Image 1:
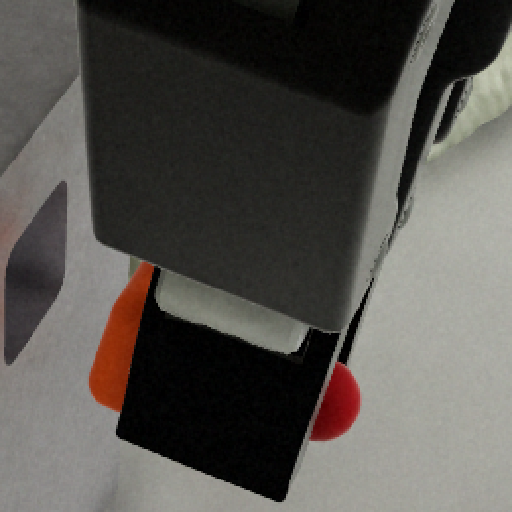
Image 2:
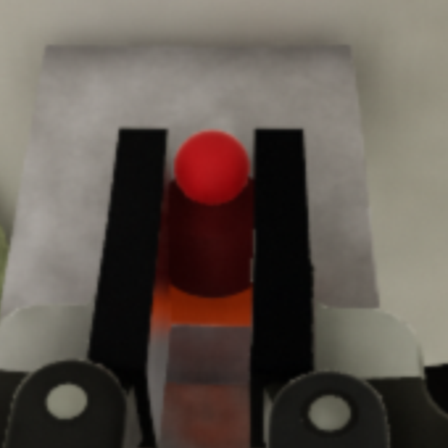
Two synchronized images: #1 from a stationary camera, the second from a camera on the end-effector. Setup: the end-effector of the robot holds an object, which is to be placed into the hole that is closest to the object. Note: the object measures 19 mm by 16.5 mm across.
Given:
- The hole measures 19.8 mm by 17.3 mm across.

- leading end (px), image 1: (119, 310)
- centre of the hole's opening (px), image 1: (36, 272)
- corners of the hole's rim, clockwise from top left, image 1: (68, 169), (64, 286), (3, 376), (4, 256)
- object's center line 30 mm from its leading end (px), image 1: (350, 415)
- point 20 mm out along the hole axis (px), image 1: (194, 311)
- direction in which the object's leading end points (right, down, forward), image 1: [-0.90, -0.42, 0.10]
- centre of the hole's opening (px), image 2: (216, 334)
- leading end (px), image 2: (213, 290)
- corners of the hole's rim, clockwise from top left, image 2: (155, 285), (279, 286), (281, 384), (150, 383)
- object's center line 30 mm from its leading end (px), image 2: (211, 143)
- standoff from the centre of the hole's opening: 11 mm
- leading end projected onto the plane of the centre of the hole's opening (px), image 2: (214, 318)
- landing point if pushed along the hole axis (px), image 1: (37, 289)
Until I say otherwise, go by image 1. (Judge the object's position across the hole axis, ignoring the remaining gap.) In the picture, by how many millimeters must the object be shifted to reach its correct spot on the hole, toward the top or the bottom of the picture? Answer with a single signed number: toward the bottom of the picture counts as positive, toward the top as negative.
-2 mm
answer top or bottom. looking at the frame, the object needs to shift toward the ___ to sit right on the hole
top
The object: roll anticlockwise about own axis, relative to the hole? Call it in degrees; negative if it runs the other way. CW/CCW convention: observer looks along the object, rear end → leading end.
-1
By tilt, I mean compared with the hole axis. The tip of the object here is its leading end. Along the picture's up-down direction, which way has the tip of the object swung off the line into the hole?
Upward
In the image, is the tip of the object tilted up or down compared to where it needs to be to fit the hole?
up
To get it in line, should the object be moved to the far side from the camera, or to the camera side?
To the camera side, 2 mm.
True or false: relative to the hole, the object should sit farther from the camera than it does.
False
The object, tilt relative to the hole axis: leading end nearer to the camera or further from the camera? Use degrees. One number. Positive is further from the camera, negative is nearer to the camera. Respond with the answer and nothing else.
-9
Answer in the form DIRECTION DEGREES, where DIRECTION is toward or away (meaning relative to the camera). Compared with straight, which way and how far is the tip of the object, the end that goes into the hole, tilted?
toward 9
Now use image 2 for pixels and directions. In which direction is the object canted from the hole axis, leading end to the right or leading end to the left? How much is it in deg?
0°
